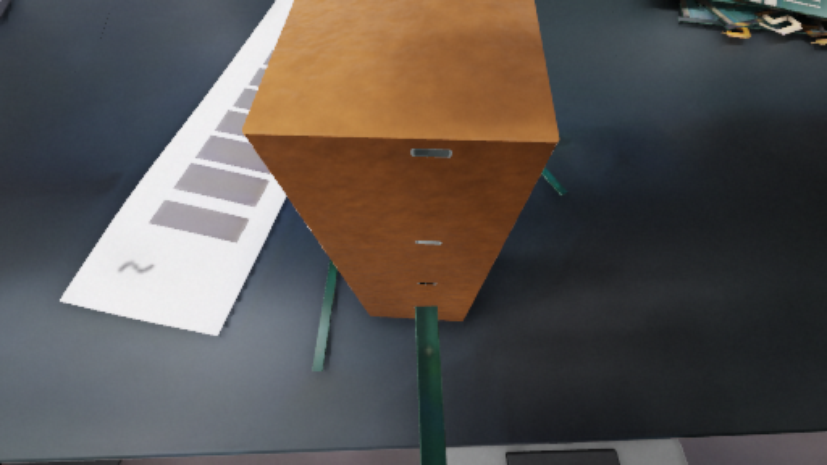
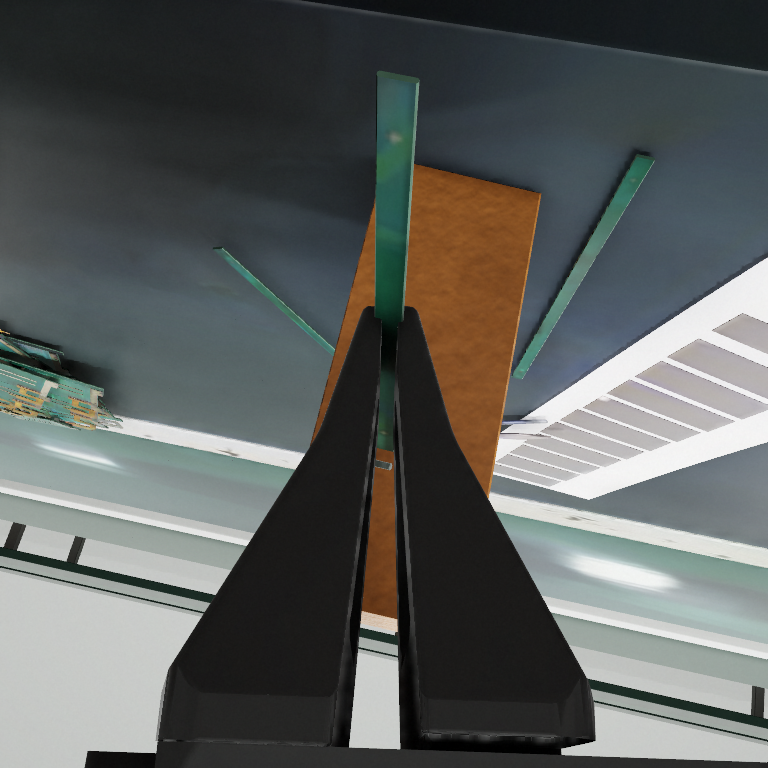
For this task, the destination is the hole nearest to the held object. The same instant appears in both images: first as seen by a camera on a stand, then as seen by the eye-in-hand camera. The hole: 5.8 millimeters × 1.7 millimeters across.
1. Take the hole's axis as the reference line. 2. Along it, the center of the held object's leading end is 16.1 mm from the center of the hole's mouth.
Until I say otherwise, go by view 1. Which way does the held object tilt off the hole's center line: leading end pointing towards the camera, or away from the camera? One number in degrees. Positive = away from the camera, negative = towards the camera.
-7
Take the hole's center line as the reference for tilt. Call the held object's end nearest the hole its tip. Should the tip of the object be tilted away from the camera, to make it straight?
Yes
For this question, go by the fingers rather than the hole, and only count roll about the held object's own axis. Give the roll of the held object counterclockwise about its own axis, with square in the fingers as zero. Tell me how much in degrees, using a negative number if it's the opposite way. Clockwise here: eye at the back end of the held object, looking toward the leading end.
-13
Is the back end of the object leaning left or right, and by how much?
Right, 5°
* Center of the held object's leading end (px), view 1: (426, 306)
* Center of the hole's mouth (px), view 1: (428, 242)
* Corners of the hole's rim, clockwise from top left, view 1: (417, 240), (440, 241), (440, 244), (417, 243)
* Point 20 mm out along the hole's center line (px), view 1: (424, 323)
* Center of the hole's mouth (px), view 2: (379, 464)
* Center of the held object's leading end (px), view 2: (384, 447)
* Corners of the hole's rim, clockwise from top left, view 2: (369, 458), (391, 463), (389, 469), (367, 464)
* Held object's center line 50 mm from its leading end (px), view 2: (388, 338)
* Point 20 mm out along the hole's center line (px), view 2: (386, 442)
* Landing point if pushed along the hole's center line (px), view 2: (379, 464)
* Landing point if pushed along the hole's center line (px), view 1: (429, 242)
